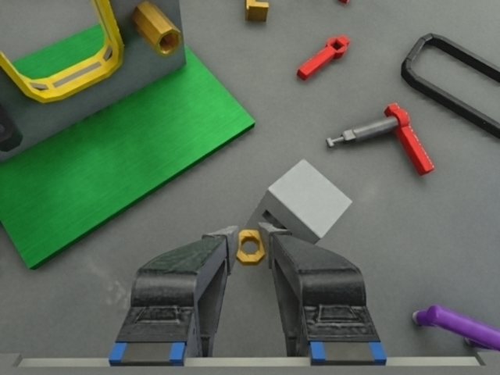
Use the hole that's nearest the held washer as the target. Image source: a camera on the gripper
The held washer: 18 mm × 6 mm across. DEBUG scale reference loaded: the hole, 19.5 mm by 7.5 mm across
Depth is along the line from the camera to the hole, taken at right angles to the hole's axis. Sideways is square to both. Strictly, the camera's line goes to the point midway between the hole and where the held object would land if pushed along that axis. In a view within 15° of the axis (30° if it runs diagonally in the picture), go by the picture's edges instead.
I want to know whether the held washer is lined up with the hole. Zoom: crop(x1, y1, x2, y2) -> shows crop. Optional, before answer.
crop(220, 190, 320, 290)
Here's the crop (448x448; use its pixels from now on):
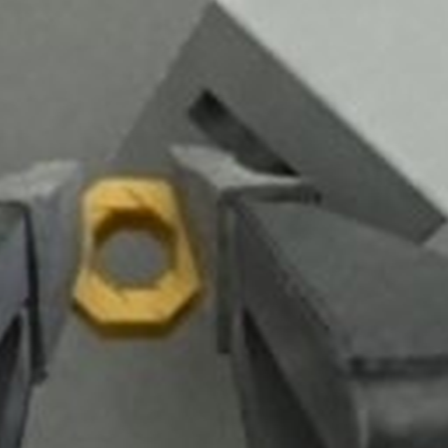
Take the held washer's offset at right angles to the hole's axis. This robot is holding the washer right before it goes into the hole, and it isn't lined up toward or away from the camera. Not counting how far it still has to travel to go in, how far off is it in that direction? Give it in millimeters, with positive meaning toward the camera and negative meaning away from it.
-3 mm
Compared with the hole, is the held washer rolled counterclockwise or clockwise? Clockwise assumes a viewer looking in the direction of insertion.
counterclockwise
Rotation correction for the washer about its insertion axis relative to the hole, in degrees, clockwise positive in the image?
+12
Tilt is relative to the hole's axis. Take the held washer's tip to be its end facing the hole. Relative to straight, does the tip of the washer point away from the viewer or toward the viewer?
toward
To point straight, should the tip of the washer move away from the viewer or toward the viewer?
away
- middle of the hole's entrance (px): (251, 155)
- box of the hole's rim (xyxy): [185, 85, 322, 223]
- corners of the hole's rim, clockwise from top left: (205, 85), (322, 197), (298, 223), (185, 115)
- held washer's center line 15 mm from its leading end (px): (96, 292)
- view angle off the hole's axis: 54 degrees
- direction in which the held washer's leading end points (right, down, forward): [0.70, -0.60, 0.39]
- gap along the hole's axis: 10 mm
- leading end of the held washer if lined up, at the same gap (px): (200, 204)
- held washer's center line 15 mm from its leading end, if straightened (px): (103, 285)
